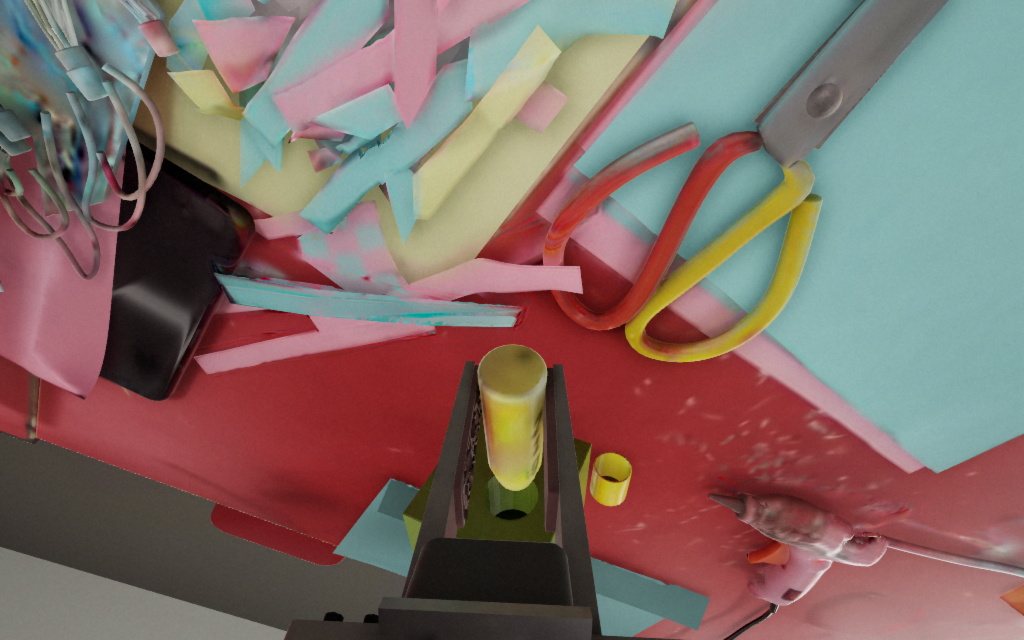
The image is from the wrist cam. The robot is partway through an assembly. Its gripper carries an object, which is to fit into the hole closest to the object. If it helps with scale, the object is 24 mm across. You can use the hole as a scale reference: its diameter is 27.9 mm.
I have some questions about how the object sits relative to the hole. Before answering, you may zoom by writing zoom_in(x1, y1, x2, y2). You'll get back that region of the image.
zoom_in(360, 320, 660, 620)
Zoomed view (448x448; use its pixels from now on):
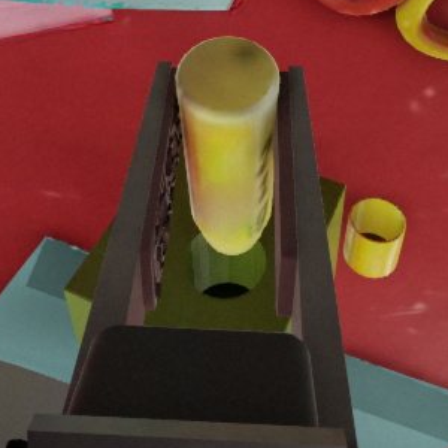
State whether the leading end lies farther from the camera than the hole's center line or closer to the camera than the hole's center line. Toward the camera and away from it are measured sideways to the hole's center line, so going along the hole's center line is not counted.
closer
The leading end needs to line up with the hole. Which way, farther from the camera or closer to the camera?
farther
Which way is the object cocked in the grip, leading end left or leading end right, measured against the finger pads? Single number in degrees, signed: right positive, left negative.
1
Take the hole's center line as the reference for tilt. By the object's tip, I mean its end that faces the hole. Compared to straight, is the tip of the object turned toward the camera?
No
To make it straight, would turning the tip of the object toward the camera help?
Yes
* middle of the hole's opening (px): (224, 260)
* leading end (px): (232, 228)
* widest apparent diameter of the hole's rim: 82 px
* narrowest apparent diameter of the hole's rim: 73 px
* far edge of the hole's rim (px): (223, 225)
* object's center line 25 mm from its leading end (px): (231, 191)
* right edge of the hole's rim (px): (266, 258)
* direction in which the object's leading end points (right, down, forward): [0.02, 0.67, 0.74]
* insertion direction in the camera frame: [0.02, 0.81, 0.59]
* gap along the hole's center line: 24 mm
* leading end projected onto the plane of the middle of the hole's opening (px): (233, 271)
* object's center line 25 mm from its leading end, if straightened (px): (230, 176)
